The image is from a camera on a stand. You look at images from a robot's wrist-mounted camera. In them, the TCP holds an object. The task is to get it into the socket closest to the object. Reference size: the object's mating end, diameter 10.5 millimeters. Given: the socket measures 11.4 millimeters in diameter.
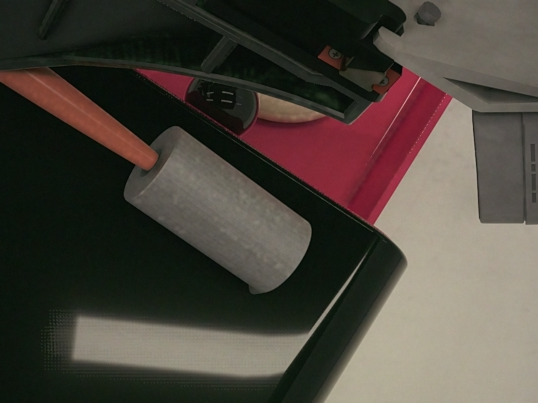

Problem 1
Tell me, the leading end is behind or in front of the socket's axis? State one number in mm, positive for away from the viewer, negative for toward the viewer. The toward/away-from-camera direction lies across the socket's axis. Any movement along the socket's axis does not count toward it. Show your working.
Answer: Leading end at (154, 164), socket at (151, 162)
Gap along the axis ≈ 1.0 mm
Pushed straight in, it lands at (157, 165)
Its miss has a component of 7.0 px toward the viewer
Scale that way ≈ 0.84 px/mm
Offset = 7.0 / 0.84 = 8.3 mm
=> -8.3
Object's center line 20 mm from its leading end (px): (103, 128)
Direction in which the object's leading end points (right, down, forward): [0.76, 0.54, 0.36]
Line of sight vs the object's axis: 75°
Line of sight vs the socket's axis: 75°
